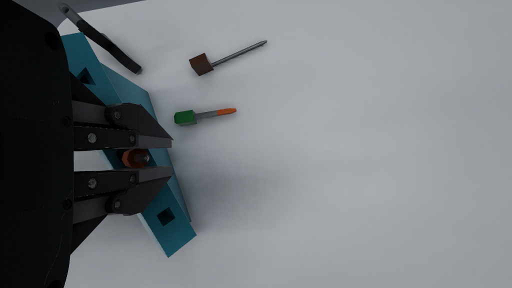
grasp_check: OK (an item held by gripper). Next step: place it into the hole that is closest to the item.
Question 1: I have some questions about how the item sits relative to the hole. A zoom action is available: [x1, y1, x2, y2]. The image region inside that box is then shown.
[80, 90, 180, 190]
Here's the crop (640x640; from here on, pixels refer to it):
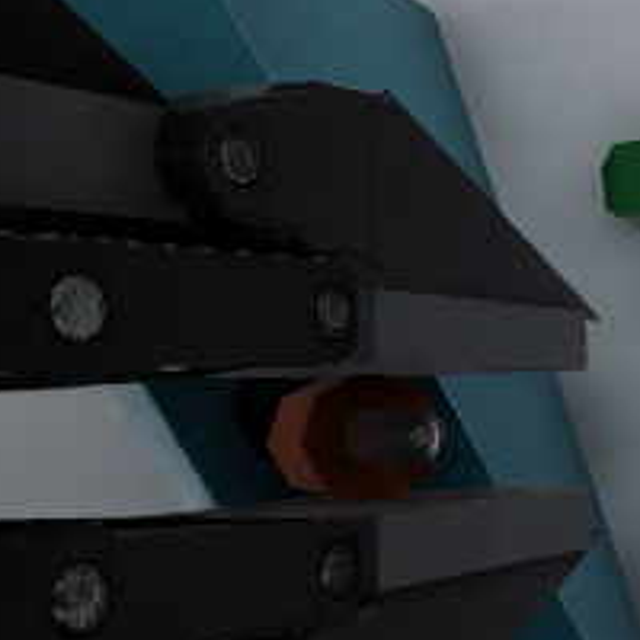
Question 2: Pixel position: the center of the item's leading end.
(334, 437)
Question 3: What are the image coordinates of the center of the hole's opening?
(311, 400)
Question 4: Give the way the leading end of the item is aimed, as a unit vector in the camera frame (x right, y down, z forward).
[-0.61, 0.05, 0.79]
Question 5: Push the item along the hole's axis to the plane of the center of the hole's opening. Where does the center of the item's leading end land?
(332, 437)
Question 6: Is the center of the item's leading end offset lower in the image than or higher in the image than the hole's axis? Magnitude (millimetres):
3.8 mm lower
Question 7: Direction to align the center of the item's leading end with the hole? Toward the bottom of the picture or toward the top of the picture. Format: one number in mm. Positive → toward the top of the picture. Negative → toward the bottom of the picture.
3.8
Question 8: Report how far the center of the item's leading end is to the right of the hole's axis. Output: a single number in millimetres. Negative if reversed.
2.1
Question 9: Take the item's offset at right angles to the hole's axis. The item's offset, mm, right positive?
2.1 mm
